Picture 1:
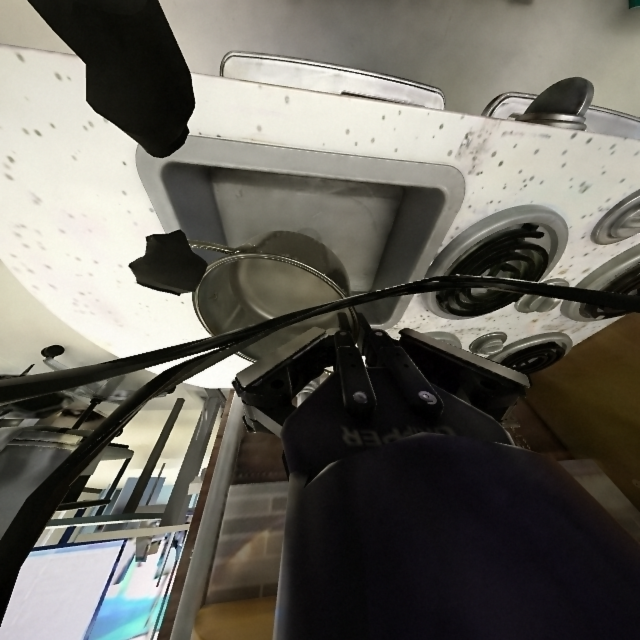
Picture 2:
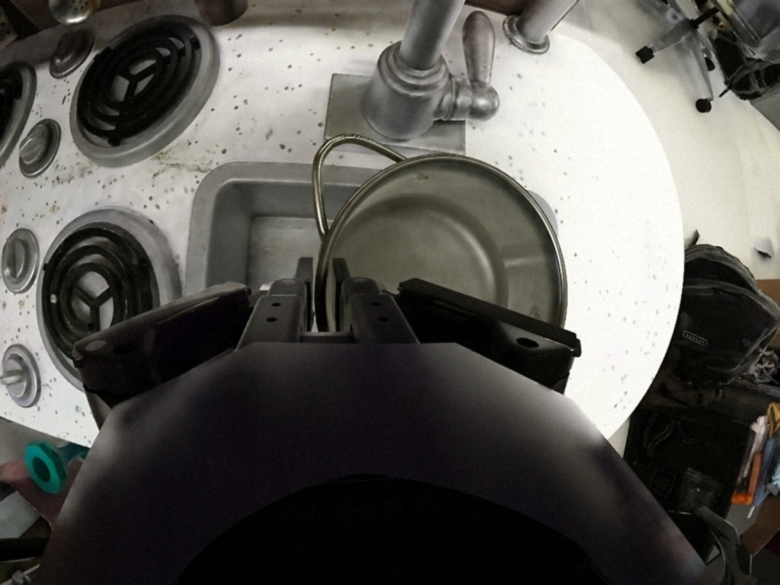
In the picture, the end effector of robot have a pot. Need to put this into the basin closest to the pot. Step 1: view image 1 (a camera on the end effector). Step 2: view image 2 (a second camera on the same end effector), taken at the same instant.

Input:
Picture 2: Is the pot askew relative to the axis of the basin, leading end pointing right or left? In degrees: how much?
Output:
Left, 10°

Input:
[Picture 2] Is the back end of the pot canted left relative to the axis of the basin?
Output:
No

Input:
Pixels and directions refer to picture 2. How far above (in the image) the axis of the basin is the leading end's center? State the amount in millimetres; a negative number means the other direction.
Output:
11.6
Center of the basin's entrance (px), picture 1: (309, 270)
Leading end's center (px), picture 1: (292, 286)
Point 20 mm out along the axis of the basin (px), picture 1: (310, 281)
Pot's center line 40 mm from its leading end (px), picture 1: (283, 312)
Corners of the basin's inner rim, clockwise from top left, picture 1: (150, 158), (454, 188), (387, 325), (218, 322)
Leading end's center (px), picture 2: (413, 295)
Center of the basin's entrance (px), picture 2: (381, 314)
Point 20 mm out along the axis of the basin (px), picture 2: (385, 316)
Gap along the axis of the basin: 10.8 mm
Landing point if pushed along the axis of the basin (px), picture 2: (409, 295)
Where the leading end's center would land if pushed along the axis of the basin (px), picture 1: (293, 280)

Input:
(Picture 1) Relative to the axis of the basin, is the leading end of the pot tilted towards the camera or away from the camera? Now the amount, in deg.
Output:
Towards, 1°

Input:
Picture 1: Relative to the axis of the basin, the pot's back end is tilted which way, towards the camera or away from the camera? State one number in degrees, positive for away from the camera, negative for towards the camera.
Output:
1
